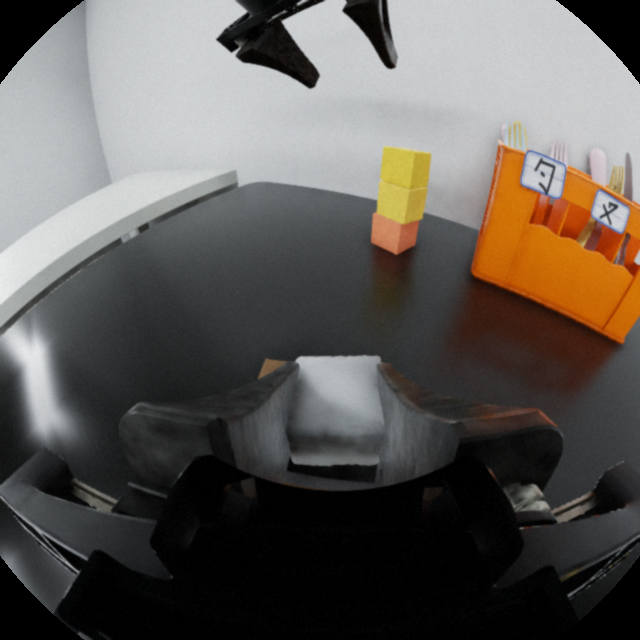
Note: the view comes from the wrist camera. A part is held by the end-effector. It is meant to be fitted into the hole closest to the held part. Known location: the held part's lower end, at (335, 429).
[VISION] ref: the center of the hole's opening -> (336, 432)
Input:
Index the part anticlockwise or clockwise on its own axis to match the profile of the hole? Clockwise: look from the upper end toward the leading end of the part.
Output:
clockwise
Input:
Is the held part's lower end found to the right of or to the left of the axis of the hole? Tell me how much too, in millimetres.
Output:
0.3 mm left
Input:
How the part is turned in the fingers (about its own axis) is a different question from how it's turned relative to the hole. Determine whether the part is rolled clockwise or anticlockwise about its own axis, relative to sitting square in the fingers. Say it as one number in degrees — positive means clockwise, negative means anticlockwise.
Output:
0
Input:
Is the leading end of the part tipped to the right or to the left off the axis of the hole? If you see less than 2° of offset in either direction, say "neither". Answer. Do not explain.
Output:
neither
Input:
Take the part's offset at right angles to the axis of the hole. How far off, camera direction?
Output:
0.9 mm too far from the camera.
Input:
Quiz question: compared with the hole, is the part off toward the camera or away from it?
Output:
Away from it
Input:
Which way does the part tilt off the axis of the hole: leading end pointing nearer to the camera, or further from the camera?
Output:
nearer
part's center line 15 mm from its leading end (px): (335, 409)
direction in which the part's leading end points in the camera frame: [0.04, 0.79, 0.61]
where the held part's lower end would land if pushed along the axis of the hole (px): (335, 430)
